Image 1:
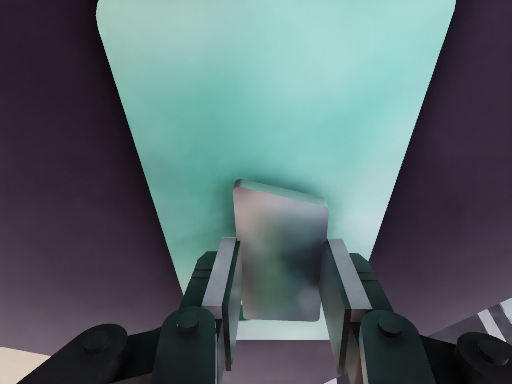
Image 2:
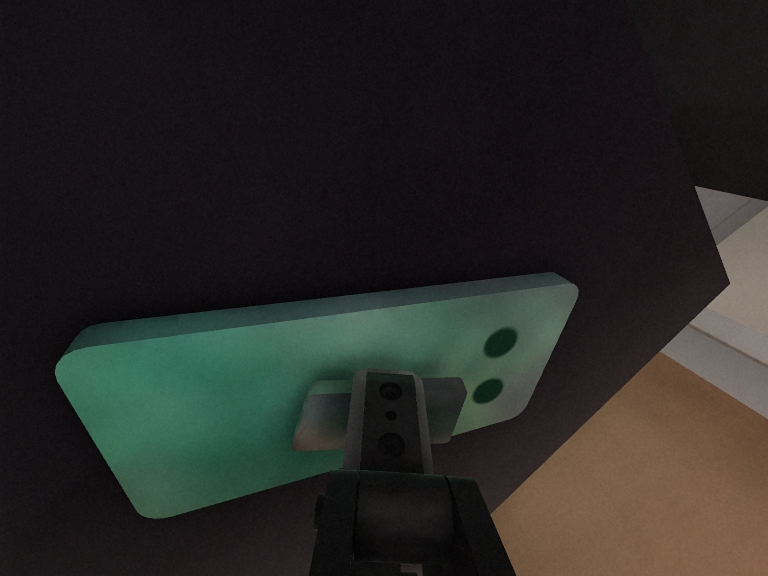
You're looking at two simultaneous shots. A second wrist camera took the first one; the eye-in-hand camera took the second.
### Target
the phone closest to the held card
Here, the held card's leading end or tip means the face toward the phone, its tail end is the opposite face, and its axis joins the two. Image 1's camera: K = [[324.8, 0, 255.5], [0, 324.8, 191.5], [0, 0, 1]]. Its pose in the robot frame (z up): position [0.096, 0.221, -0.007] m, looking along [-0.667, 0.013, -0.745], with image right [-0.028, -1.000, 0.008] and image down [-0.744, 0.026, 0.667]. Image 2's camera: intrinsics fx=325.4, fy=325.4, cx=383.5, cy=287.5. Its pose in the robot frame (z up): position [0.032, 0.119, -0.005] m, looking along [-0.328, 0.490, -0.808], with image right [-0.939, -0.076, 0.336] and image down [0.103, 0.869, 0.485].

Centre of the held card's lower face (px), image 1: (280, 252)
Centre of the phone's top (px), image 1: (270, 242)
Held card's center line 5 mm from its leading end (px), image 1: (281, 261)
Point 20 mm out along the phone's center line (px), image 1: (272, 288)
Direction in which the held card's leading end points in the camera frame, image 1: [0.03, -0.47, 0.88]
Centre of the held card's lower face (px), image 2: (375, 408)
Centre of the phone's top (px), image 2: (378, 395)
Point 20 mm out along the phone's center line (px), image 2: (397, 439)
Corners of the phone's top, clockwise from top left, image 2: (42, 352), (585, 281), (527, 414), (141, 527)
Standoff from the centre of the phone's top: 8 mm
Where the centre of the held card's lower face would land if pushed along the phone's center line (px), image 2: (369, 391)
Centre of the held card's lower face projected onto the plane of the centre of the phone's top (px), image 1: (279, 235)

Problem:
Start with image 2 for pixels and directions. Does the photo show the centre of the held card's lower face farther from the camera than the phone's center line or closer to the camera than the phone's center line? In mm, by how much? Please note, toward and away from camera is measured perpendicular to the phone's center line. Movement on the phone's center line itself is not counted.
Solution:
Closer, 4 mm

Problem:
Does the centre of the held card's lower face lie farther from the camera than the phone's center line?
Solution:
No

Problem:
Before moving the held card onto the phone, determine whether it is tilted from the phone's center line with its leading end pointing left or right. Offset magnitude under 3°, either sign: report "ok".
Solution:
Right

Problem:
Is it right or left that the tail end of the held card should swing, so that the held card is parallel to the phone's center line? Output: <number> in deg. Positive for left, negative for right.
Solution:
-13

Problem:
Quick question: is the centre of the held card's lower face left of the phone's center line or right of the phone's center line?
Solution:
Left

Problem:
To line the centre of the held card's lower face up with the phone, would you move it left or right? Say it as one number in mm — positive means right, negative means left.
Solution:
3

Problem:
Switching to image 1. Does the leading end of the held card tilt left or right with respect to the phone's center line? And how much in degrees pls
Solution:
Right, 1°
